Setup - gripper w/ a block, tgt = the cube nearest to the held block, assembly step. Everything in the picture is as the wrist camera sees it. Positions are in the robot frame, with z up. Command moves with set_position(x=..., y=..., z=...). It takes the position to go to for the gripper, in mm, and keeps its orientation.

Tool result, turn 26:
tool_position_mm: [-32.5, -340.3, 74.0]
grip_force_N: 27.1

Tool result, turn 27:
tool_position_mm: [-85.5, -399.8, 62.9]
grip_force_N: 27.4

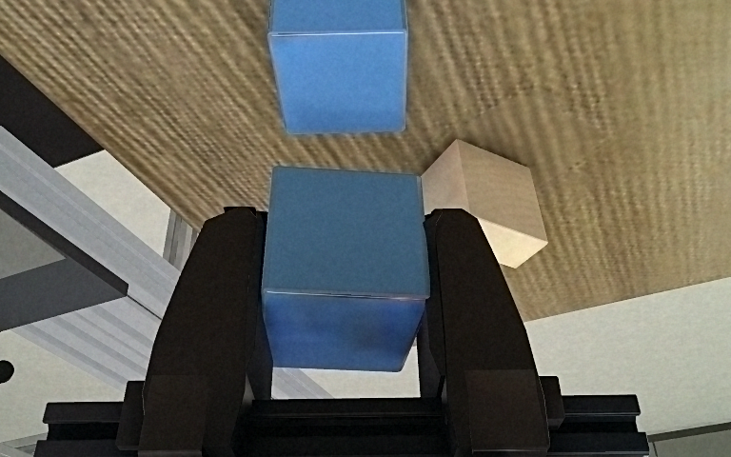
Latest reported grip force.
27.4 N
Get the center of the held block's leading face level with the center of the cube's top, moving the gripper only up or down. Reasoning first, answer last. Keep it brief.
Now at [-85.5, -399.8, 62.9]
Move by [0.0, 0.0, -26.8]
x: -85.5 + 0.0 = -85.5
y: -399.8 + 0.0 = -399.8
z: 62.9 - 26.8 = 36.1
Answer: set_position(x=-85.5, y=-399.8, z=36.1)
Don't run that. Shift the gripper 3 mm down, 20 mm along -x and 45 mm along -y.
set_position(x=-105.5, y=-444.8, z=59.9)
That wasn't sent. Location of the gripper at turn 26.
[-32.5, -340.3, 74.0]
